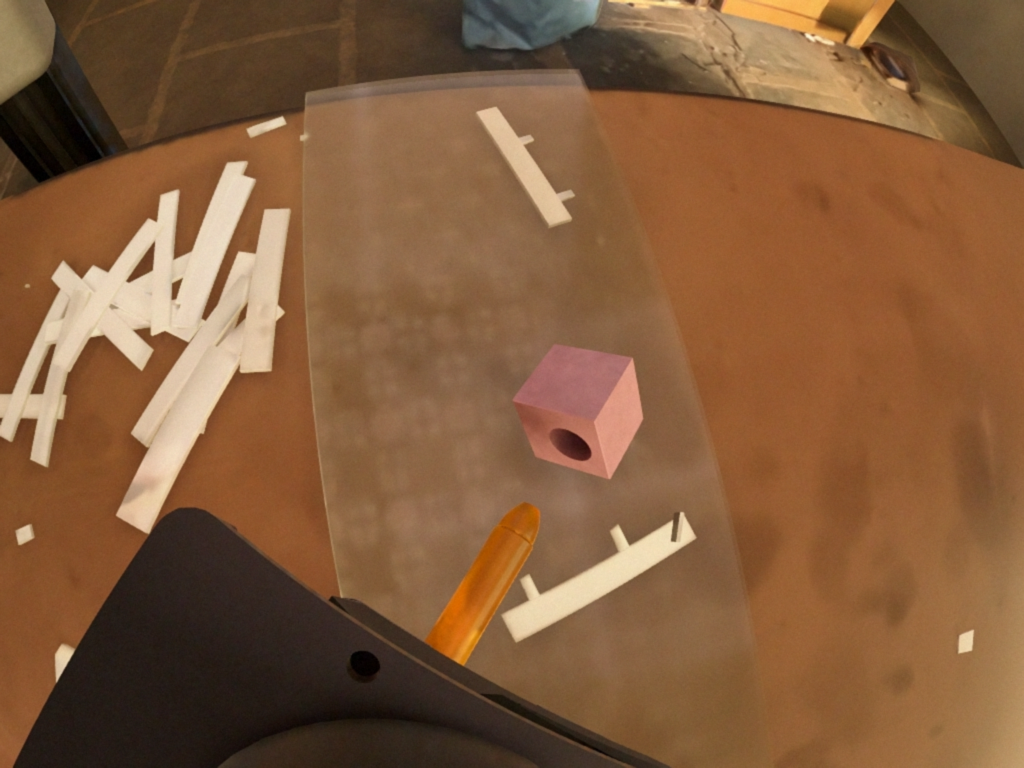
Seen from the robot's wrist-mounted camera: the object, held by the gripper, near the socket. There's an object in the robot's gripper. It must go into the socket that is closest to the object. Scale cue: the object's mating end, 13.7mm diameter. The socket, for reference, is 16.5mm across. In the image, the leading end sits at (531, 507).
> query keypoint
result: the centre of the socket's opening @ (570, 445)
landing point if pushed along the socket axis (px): (571, 445)

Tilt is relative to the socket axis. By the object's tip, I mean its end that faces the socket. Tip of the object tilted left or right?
Left

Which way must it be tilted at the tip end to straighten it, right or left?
right

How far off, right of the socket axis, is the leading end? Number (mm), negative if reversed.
0.4
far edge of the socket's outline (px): (563, 454)

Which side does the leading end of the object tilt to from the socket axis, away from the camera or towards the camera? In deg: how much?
towards, 5°

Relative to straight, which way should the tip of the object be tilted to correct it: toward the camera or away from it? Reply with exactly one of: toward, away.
away
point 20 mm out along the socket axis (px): (541, 489)
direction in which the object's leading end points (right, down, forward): [0.49, -0.75, 0.45]
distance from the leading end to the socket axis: 0.4 mm
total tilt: 6°
